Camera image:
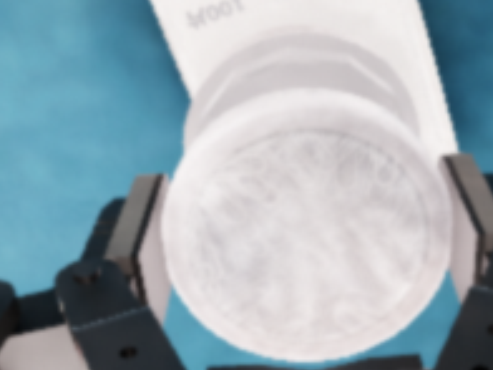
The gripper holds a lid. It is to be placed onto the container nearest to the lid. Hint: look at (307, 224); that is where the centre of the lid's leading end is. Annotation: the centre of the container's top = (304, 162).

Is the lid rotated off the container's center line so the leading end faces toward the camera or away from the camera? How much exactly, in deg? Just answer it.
5 degrees away
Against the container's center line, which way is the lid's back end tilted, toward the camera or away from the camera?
Toward
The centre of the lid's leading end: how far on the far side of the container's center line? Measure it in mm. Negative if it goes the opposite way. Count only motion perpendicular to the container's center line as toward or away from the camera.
+3
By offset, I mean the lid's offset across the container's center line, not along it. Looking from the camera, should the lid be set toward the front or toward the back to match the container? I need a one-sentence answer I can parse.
It should be set toward the front.
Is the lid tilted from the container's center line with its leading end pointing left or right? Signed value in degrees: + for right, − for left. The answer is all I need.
+1
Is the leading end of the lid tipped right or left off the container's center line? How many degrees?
1 degree right
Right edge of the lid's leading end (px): (446, 209)
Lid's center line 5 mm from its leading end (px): (307, 234)
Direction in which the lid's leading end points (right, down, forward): [0.03, -0.36, 0.93]
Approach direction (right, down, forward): [0.00, -0.43, 0.90]
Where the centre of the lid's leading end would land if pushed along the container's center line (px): (301, 172)
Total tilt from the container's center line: 5 degrees
